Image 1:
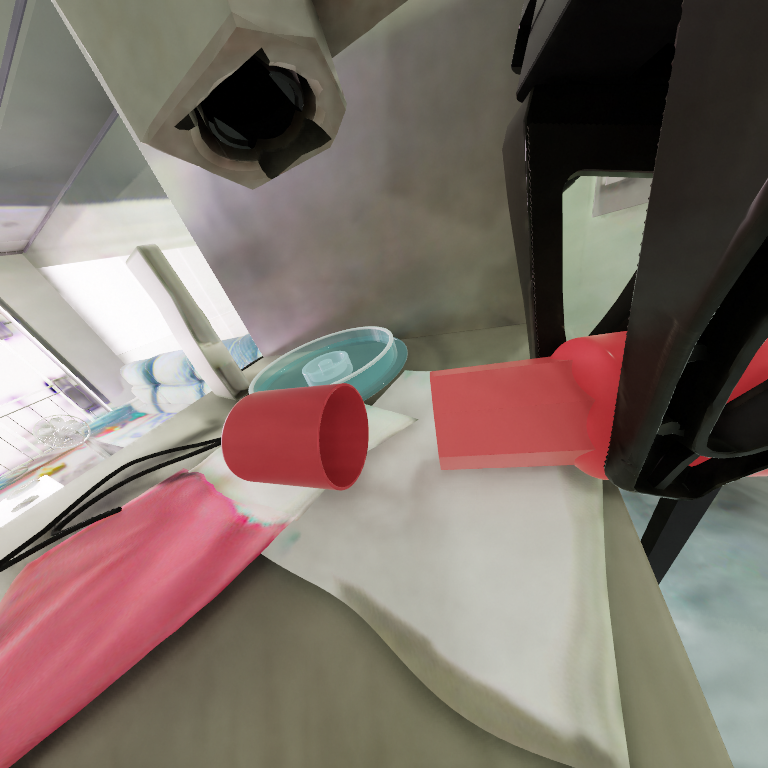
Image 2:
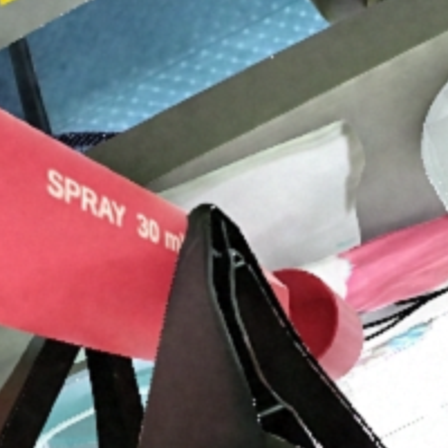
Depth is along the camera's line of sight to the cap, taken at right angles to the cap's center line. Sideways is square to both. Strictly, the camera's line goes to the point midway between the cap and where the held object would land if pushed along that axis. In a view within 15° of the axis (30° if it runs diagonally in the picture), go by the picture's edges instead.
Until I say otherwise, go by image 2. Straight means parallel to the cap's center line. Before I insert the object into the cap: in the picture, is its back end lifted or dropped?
Dropped
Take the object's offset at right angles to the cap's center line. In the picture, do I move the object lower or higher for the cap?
Move it higher in the picture.
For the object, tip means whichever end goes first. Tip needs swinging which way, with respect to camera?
Away from the camera.
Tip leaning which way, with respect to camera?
Toward the camera.
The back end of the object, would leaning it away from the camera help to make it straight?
No
